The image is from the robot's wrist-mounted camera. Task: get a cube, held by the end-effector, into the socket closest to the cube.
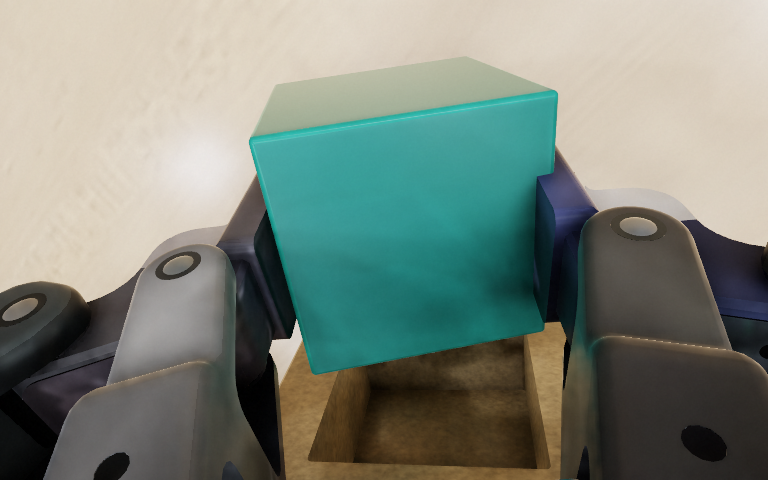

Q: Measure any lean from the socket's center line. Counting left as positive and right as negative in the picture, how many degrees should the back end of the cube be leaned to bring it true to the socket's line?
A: 2°
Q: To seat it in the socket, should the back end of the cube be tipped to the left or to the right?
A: left
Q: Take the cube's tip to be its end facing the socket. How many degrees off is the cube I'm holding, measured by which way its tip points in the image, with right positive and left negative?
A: -2°
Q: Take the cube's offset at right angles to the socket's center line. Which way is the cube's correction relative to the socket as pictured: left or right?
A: Right
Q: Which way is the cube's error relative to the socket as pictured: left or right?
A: Left
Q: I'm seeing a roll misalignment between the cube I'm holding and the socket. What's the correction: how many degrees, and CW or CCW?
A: 16° CW
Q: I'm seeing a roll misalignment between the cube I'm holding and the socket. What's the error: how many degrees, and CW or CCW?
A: 16° CCW
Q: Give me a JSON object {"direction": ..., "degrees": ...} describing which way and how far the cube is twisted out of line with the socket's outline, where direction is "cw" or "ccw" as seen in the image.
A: {"direction": "ccw", "degrees": 16}
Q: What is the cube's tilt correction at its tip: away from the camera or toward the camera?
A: The tip needs 4° toward the camera.
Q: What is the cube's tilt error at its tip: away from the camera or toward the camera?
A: The tip is off by 4° away from the camera.
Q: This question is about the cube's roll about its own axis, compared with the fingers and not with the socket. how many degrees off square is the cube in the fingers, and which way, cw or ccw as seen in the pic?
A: 10° ccw
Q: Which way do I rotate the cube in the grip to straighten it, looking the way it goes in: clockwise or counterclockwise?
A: clockwise
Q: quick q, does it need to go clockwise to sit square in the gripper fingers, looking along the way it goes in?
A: yes
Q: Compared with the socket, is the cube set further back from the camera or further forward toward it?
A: Further back
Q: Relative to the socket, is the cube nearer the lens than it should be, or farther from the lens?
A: Farther
